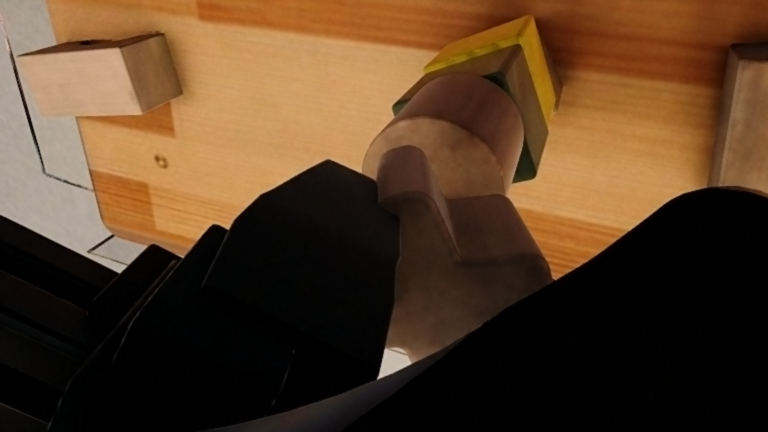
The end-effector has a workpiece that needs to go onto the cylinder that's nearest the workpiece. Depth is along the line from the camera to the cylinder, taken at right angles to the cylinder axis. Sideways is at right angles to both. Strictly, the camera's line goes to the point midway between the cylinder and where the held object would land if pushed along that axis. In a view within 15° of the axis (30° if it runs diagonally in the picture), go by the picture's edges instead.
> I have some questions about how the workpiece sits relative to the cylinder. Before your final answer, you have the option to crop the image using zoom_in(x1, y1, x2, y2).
zoom_in(290, 0, 640, 350)
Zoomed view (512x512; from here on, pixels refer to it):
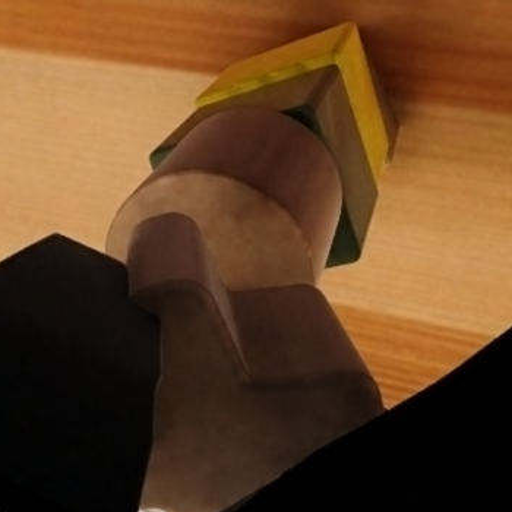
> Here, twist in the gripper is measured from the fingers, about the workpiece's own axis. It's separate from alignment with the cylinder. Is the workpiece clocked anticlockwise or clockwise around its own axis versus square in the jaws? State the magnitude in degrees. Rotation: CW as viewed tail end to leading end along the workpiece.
1 degree anticlockwise
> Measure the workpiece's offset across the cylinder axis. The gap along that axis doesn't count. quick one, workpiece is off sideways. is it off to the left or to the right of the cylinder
to the right
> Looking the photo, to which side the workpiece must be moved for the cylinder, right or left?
Left
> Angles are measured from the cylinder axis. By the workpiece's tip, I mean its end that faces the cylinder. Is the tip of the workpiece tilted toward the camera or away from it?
away
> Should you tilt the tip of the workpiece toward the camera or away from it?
toward
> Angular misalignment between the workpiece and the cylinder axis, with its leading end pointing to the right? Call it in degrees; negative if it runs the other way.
-13
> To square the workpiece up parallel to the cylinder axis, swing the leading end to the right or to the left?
right
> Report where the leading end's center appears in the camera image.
(193, 344)
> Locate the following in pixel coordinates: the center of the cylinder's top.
(204, 276)
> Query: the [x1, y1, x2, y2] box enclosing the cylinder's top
[103, 171, 315, 369]
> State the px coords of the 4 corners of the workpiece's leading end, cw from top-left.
(152, 195), (348, 304), (230, 474), (45, 381)
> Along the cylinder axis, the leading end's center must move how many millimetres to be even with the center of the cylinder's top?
13.5 mm
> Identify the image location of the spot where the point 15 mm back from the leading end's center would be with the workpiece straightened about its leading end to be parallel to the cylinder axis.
(152, 418)
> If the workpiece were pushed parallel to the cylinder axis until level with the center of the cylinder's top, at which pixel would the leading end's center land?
(222, 291)
